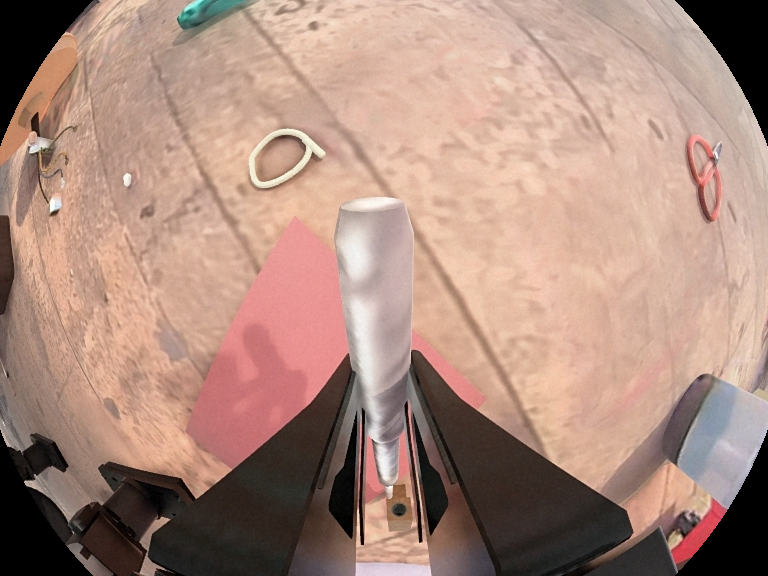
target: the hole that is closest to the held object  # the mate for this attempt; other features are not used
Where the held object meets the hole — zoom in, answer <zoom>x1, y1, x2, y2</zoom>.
<zoom>360, 440, 460, 540</zoom>
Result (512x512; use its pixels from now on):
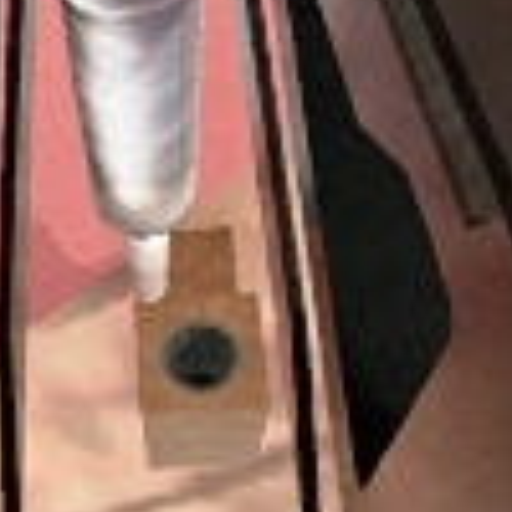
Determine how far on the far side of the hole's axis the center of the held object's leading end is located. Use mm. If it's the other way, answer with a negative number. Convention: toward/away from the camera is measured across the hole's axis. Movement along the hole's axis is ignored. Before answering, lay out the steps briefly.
Leading end at (149, 286), hole at (200, 356)
Gap along the axis ≈ 11.1 mm
Pushed straight in, it lands at (151, 309)
Its miss has a component of 47.9 px away from the camera
Scale that way ≈ 6.7 px/mm
Offset = 47.9 / 6.7 = 7.1 mm
So: 7.1
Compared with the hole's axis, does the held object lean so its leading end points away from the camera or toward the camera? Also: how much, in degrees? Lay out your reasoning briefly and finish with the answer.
If it were straight, the held object would be seen about 17° from end-on
It's seen about 18° from end-on
Its tail end leans 18 - 17 = 1° away from the camera, so its leading end points toward the camera
So: toward, 1°
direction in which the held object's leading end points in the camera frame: [0.03, 0.86, 0.50]
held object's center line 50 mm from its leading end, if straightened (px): (140, 145)
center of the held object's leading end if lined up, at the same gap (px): (201, 335)
